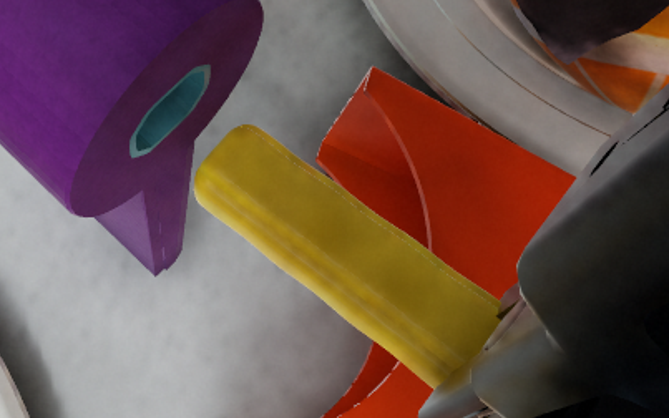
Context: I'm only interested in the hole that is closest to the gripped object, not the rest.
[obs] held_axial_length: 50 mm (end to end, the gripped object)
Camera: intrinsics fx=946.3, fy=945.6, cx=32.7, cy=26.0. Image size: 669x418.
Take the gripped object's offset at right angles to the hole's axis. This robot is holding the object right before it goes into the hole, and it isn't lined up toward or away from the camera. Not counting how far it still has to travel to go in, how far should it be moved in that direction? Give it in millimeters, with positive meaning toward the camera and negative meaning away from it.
+2.2 mm
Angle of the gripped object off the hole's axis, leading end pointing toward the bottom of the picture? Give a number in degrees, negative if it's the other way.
+3.4
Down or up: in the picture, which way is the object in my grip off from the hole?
down
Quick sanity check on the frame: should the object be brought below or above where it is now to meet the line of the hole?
Above
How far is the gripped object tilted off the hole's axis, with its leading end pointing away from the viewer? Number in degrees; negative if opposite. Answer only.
-1.2
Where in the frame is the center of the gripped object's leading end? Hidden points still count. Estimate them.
x=214, y=154
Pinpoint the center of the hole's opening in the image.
x=170, y=111
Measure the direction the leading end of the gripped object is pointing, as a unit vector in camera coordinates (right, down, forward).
[-0.72, -0.55, 0.43]
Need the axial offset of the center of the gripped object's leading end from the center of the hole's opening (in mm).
8.0
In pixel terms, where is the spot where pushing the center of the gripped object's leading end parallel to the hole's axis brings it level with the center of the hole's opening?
x=171, y=117
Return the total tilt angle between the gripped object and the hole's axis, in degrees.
3.6
